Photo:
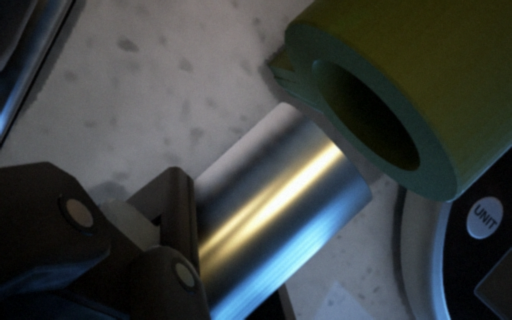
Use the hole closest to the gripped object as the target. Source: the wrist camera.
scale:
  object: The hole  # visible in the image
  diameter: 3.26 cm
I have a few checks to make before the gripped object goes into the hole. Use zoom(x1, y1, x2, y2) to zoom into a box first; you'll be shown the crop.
zoom(130, 0, 440, 310)
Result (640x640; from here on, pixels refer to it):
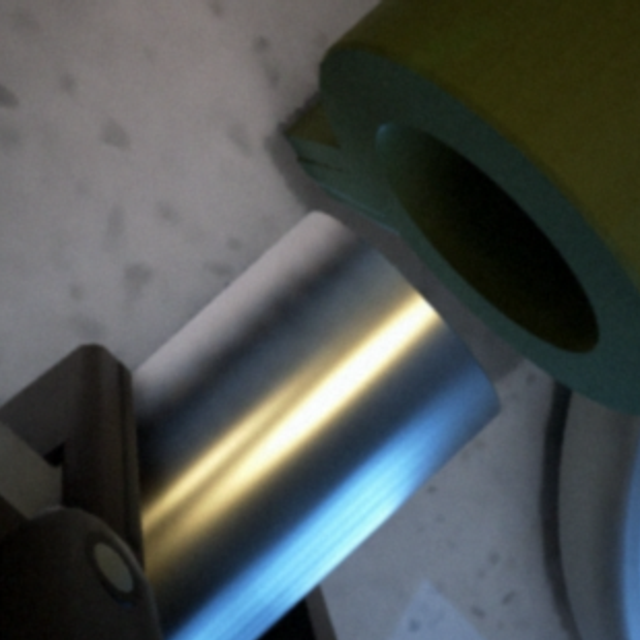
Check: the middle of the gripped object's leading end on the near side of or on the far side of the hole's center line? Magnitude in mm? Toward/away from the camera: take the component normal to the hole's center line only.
Far side, 7 mm
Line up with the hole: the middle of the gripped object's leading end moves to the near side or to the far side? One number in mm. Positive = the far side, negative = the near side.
-7
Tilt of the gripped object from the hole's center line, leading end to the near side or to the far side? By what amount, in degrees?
Near side, 0.4°
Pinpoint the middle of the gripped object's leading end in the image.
(402, 313)
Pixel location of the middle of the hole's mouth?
(480, 241)
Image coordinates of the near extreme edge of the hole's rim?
(519, 205)
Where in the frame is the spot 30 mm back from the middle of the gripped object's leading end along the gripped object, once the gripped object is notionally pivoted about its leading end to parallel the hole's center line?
(206, 494)
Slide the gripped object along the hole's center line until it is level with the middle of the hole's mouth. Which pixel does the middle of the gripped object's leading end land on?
(468, 252)
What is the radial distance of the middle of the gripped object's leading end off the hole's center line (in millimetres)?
7 mm
